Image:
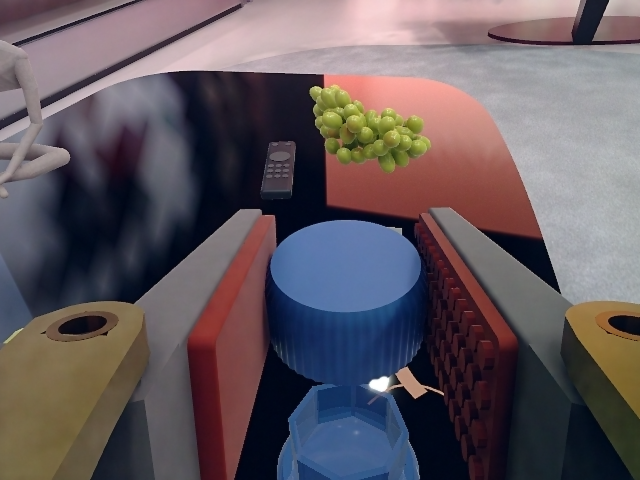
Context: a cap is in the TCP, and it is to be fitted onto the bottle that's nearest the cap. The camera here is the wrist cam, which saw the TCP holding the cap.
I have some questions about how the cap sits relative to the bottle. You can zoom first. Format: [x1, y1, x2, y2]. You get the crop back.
[150, 150, 480, 480]
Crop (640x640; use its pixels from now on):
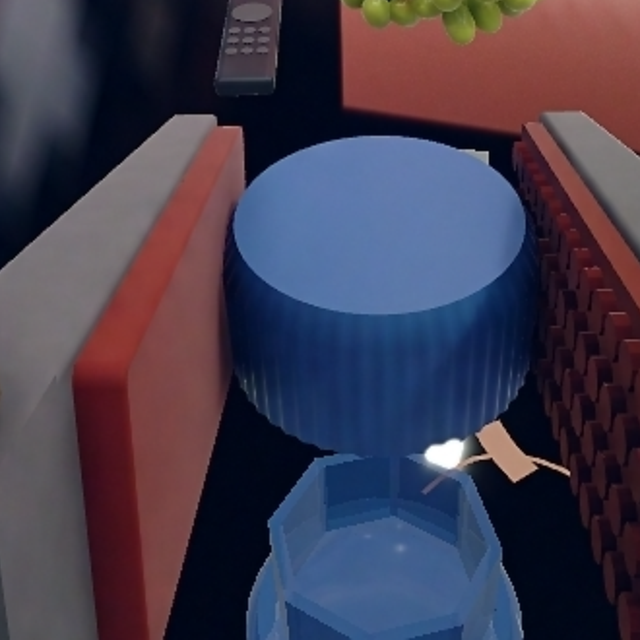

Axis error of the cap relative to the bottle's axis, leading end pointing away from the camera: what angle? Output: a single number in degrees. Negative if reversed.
-1

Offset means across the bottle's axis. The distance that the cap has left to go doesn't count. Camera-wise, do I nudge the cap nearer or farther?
nearer

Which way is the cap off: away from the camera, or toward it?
away
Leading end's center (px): (379, 338)
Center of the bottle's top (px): (383, 535)
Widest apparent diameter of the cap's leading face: 299 px
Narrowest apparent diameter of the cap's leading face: 212 px
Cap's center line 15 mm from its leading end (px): (378, 223)
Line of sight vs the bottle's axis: 34 degrees
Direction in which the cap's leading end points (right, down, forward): [0.04, 0.82, 0.58]
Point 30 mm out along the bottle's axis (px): (383, 334)
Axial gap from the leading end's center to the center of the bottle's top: 20.2 mm
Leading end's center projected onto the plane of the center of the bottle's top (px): (380, 464)
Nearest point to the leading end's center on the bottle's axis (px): (383, 407)
